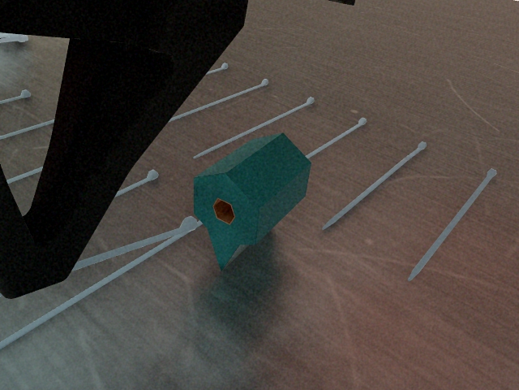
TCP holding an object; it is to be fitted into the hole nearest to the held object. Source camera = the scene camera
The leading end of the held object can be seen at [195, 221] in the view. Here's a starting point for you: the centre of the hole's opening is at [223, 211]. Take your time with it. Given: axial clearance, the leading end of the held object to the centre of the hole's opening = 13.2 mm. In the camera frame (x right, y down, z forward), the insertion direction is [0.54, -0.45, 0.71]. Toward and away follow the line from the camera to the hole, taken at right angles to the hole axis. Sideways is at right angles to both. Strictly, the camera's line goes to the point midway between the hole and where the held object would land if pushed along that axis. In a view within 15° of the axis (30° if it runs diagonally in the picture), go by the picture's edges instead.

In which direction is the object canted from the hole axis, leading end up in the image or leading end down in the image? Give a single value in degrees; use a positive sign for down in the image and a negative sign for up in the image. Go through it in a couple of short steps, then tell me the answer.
Leading end at [195, 221]
30 mm back along its center line: [116, 248]
If it were straight, that would be at [126, 275]
The difference has a component of 27.3 px up in the image
At about 3.6 px/mm, that's 27.3 / 3.6 = 7.6 mm
Its rear end leans asin(7.6 / 30) = 15° that way, so its leading end points down in the image
Answer: 15
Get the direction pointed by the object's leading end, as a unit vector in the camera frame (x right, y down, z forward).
[0.62, -0.20, 0.76]
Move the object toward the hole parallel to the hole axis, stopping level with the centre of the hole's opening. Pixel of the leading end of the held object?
[220, 203]
